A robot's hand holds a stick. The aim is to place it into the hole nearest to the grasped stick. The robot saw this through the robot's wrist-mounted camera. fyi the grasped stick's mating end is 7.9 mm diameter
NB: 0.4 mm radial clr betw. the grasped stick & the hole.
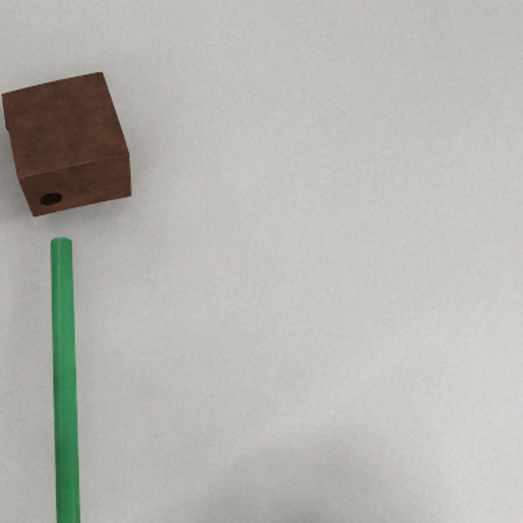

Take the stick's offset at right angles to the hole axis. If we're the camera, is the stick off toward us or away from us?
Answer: toward us

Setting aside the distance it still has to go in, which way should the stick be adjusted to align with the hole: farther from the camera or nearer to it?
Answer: Farther

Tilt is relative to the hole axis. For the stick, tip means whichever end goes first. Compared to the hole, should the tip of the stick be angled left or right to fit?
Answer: Left.

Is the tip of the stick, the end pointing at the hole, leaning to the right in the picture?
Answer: Yes
